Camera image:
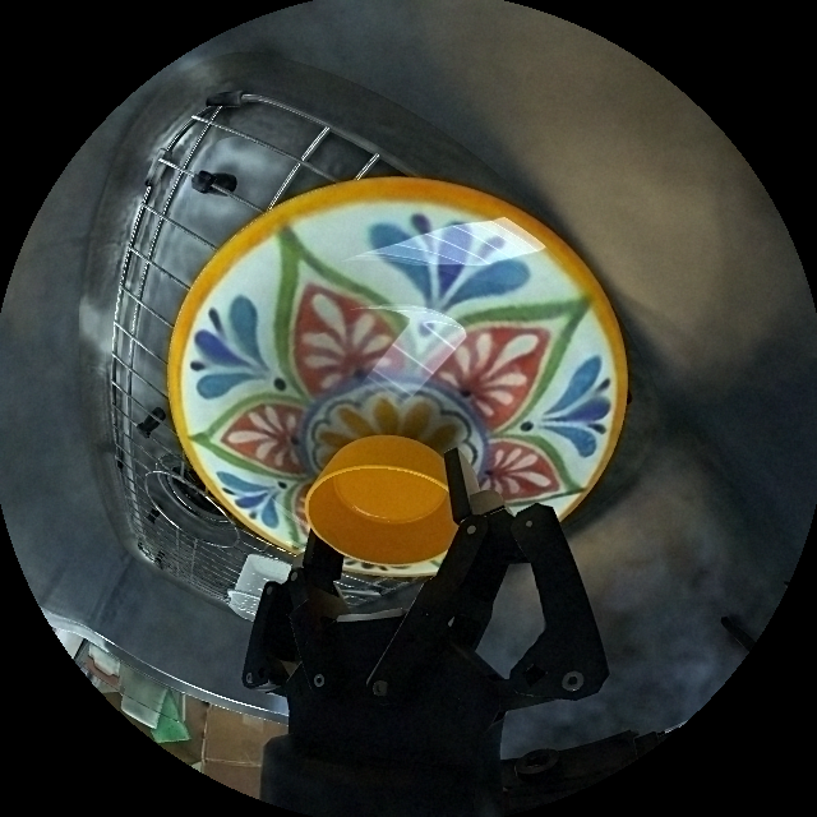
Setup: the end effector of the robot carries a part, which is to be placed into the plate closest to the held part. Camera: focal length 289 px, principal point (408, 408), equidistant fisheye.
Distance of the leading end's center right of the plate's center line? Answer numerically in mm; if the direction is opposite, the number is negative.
0
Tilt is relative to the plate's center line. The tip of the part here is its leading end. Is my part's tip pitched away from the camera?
Yes.
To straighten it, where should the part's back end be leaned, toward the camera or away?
It should be leaned away from the camera.
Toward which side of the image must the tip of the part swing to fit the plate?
Left
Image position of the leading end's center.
(390, 483)
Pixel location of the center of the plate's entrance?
(390, 479)
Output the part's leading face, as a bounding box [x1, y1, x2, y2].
[329, 433, 452, 521]
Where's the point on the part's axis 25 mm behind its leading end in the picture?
(385, 520)
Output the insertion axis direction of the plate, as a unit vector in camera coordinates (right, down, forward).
[0.00, -0.54, 0.84]
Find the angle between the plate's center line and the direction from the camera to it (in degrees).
47°
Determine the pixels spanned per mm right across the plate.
1.9
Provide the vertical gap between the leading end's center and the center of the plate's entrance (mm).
4 mm
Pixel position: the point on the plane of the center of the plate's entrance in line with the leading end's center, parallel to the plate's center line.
(390, 478)
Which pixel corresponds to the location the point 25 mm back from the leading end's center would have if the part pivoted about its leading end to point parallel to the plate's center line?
(387, 522)
